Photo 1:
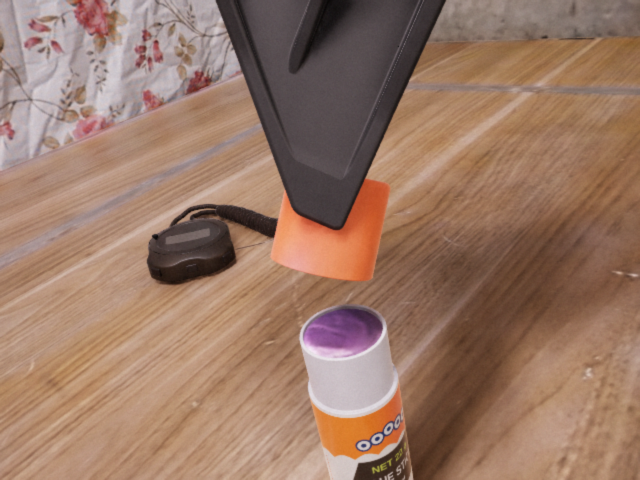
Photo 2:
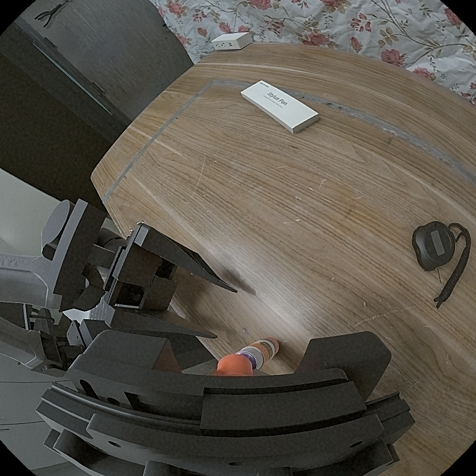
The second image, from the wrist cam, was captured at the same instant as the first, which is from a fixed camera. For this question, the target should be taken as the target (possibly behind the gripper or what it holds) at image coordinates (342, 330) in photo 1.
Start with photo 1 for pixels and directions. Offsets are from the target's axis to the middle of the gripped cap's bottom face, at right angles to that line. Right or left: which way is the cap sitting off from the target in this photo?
left

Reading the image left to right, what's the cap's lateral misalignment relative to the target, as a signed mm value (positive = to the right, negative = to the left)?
-2.2 mm

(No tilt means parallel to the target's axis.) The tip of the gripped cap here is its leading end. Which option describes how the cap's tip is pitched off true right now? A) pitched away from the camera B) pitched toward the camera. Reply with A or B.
B

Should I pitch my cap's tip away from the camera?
Yes.

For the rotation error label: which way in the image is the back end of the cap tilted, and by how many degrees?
Right, 23°

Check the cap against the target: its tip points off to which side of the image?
Left
